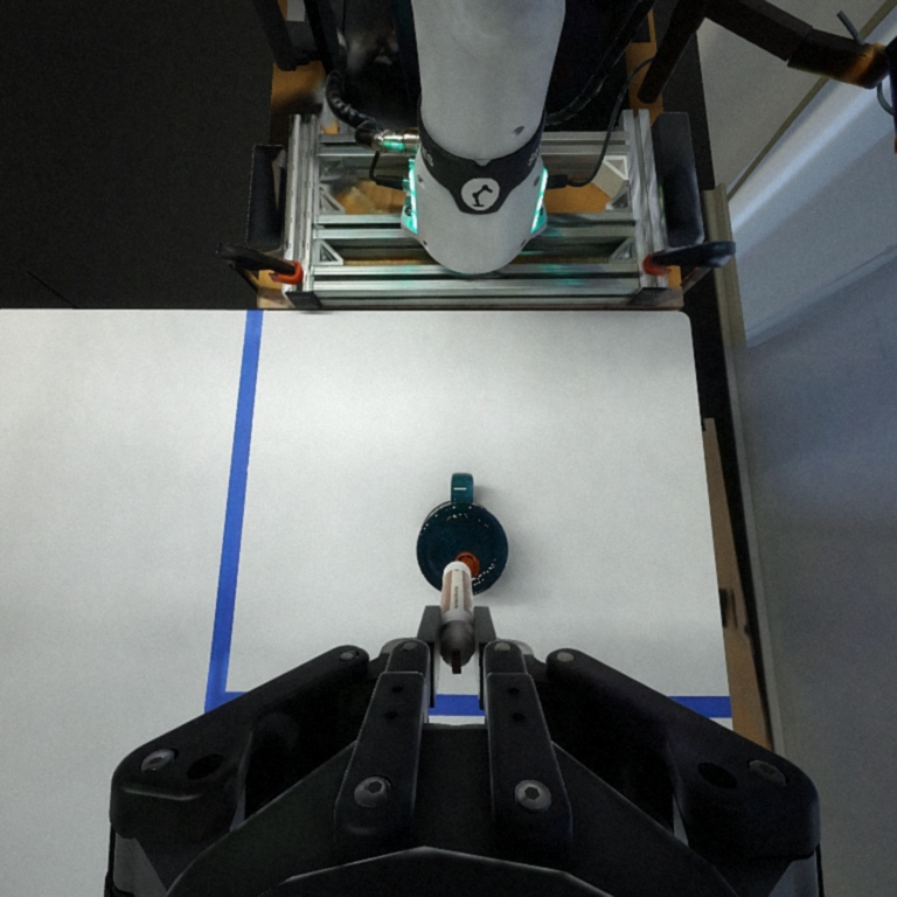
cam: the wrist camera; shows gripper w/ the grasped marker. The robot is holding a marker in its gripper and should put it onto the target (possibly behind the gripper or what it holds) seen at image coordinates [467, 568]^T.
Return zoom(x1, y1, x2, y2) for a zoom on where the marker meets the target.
zoom(390, 510, 510, 630)
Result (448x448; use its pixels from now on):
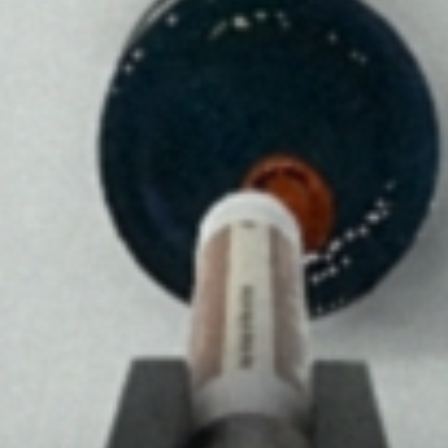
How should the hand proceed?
Tilt the marker's tail end 5 deg up in the image, pivoting on its leading end. Shift the marker 7.1 mm right and 2.3 mm up in the image. Then slide it straight on.
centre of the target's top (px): (286, 218)
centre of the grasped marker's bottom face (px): (249, 243)
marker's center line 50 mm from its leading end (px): (249, 347)
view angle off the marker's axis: 16 deg
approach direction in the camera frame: [0.00, 0.15, 0.99]
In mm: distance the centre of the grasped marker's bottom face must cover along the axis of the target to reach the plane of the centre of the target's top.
Can't tell exactly from nearly end-on: probably 7 to 34 mm. A look from the side would help.
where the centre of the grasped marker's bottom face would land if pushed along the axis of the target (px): (248, 231)
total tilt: 5 deg
